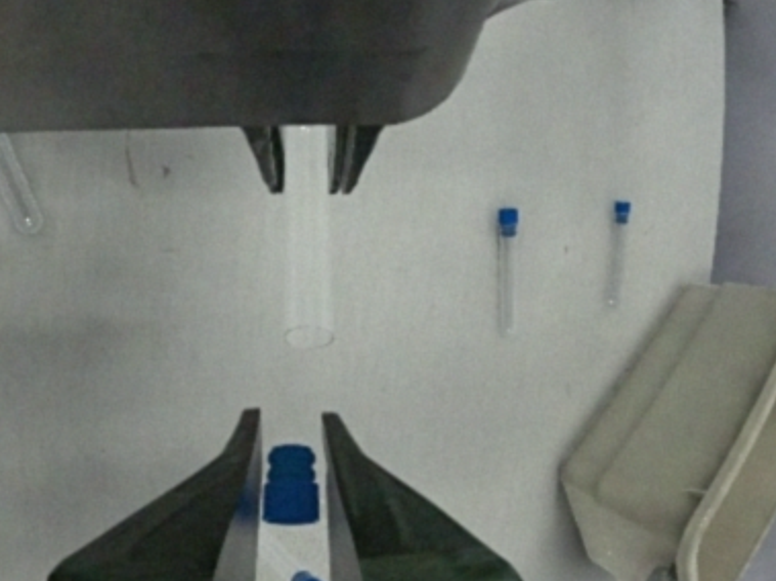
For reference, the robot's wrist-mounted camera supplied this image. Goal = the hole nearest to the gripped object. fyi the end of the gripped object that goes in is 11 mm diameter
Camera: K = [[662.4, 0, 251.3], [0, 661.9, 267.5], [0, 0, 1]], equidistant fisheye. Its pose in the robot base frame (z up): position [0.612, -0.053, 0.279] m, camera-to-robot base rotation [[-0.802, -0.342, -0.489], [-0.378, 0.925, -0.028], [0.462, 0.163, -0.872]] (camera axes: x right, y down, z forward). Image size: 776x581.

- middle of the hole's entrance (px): [309, 338]
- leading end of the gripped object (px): [291, 449]
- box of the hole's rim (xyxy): [285, 327, 332, 348]
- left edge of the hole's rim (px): [285, 338]
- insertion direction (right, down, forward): [0.04, -0.84, 0.53]
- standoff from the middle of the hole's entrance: 26 mm
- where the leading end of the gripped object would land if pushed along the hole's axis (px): [292, 346]

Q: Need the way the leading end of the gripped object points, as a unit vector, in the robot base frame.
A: [0.02, -0.82, -0.57]

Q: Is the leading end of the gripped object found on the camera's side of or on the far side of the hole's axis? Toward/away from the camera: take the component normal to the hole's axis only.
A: far side

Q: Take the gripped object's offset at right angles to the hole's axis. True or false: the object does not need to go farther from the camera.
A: True

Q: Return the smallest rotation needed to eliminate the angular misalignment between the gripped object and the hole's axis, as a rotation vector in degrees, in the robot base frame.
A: [1, 1, -1]

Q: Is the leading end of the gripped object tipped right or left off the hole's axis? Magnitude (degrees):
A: 0.4° left

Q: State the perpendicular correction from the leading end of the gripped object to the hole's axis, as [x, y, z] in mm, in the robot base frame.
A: [-0.1, -3.5, 4.8]
